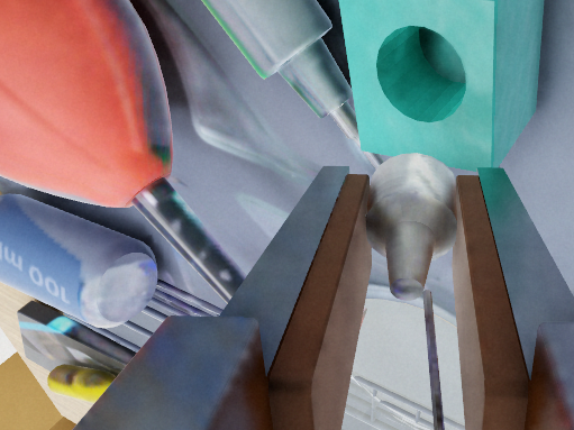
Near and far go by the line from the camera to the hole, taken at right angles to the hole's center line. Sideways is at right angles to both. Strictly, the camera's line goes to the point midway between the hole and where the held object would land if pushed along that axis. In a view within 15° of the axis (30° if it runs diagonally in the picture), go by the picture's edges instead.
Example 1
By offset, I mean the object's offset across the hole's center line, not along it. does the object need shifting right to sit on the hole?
no
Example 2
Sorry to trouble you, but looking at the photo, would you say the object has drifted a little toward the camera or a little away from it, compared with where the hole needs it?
away
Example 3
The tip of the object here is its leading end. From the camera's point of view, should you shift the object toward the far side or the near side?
The near side
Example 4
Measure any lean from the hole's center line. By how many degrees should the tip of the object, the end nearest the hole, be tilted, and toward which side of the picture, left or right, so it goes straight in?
20° to the right
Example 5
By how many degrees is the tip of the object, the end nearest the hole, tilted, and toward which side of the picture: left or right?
20° to the left
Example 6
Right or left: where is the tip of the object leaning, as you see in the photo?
left
